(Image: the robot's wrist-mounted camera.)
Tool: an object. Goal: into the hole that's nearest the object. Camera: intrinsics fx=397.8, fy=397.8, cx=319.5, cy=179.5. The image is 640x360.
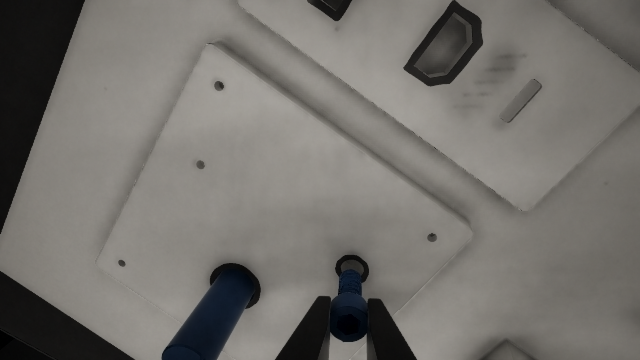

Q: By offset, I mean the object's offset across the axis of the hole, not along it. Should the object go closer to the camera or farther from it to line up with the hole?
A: Closer
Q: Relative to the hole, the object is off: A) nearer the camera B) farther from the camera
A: B
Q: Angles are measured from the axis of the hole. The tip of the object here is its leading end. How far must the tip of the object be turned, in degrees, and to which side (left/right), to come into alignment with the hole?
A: 4 degrees, right
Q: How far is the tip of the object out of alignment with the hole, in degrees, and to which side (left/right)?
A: 4 degrees, left
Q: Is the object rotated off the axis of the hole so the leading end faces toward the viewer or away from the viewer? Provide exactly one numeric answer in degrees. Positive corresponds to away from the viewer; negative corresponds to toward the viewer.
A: +6
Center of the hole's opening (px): (352, 269)
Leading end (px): (350, 278)
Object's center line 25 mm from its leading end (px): (348, 317)
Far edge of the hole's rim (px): (350, 279)
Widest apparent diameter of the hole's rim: 24 px
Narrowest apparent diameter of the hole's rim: 20 px
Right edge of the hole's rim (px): (363, 272)
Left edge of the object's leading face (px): (339, 276)
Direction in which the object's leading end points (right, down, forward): [0.10, -0.25, 0.96]
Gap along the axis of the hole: 2.6 mm
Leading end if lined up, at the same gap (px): (351, 273)
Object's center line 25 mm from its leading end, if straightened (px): (341, 323)
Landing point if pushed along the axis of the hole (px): (351, 274)
